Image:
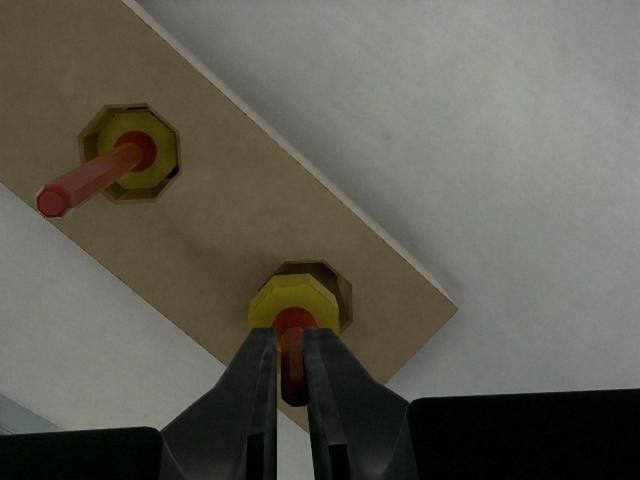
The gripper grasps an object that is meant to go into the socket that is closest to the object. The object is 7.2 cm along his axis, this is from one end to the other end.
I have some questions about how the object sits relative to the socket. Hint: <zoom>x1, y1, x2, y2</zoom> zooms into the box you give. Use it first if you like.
<zoom>180, 180, 430, 430</zoom>
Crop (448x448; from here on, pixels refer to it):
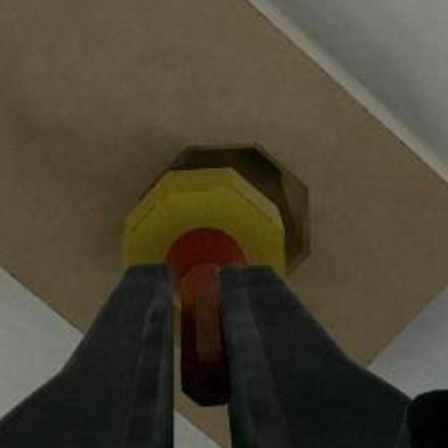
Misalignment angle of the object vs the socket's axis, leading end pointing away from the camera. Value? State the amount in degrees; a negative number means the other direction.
4
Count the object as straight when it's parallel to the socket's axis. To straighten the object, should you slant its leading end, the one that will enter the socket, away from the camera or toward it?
toward
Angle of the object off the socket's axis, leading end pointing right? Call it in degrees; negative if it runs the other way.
1
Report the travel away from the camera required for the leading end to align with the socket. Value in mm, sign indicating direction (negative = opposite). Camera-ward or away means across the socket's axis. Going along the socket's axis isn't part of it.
3.1
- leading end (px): (202, 214)
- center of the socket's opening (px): (225, 225)
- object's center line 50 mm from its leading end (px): (207, 316)
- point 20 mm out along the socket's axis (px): (232, 269)
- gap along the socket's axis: 2.3 mm
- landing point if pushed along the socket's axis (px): (202, 209)
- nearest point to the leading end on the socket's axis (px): (226, 230)
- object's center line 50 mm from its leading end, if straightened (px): (216, 343)
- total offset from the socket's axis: 4.5 mm
